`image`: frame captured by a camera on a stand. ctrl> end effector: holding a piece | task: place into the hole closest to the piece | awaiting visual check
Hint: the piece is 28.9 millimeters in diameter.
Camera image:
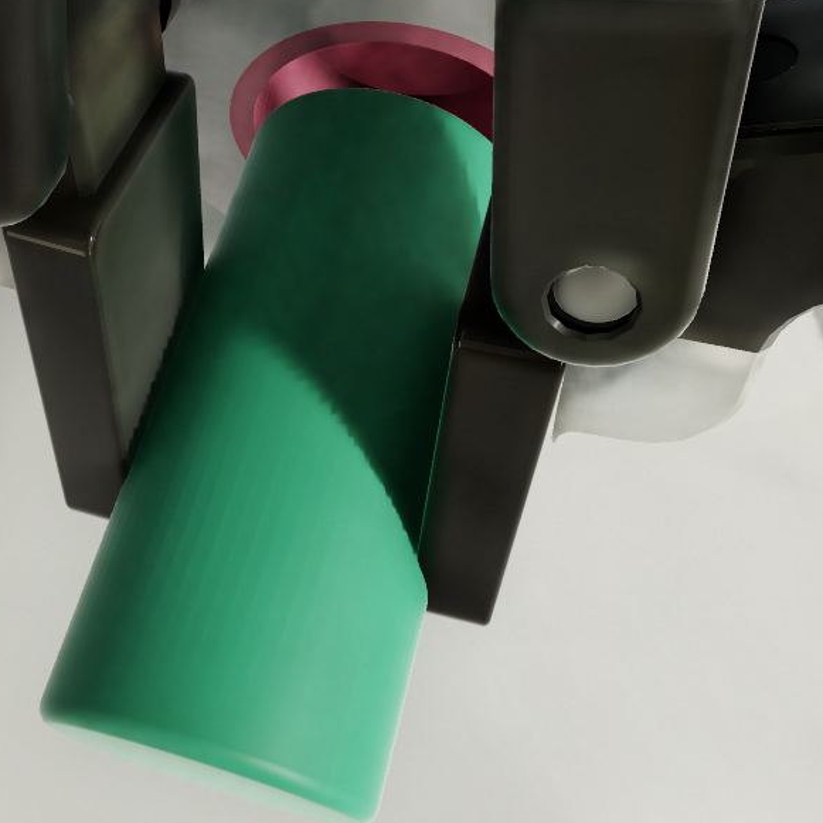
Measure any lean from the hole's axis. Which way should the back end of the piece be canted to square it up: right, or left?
It should be canted right.
